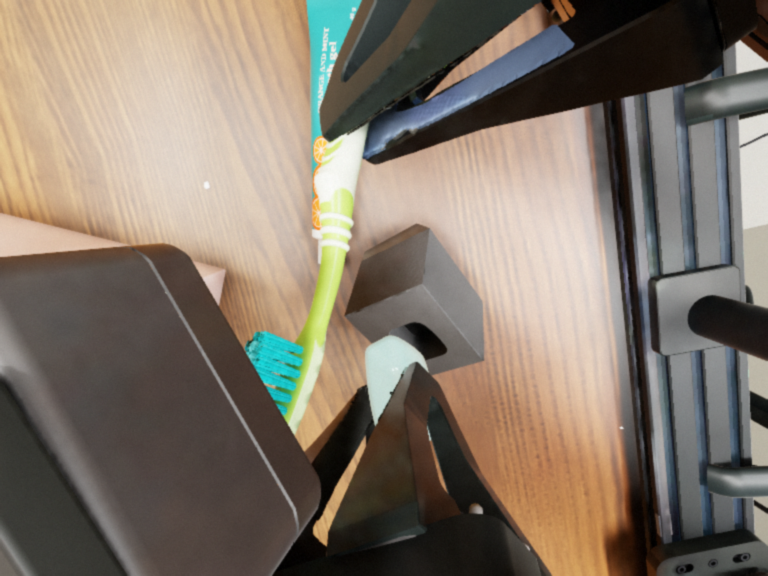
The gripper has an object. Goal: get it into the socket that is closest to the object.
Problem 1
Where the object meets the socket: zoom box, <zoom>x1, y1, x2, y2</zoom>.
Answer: <zoom>280, 230, 480, 430</zoom>
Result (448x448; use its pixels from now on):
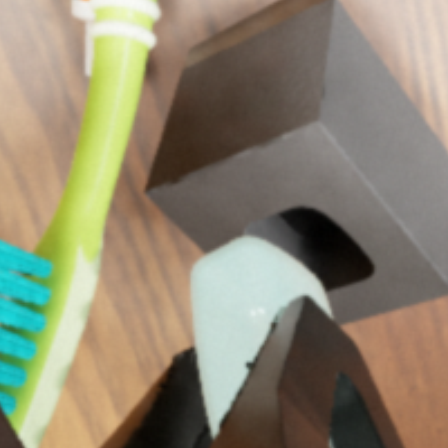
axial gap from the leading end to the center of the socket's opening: 12.0 mm
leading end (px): (252, 267)
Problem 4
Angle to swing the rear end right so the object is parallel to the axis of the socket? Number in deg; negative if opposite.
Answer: -16
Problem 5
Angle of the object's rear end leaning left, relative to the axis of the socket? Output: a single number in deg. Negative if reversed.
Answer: -16
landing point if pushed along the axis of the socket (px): (261, 217)
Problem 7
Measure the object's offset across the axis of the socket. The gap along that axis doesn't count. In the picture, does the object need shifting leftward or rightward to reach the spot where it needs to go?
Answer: It needs shifting rightward.
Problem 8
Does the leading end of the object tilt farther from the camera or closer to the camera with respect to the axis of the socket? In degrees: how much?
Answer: 2° closer
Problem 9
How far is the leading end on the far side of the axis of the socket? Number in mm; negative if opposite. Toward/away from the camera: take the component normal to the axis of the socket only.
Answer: -8.0
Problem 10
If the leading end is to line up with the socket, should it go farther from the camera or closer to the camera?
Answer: farther
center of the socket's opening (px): (306, 252)
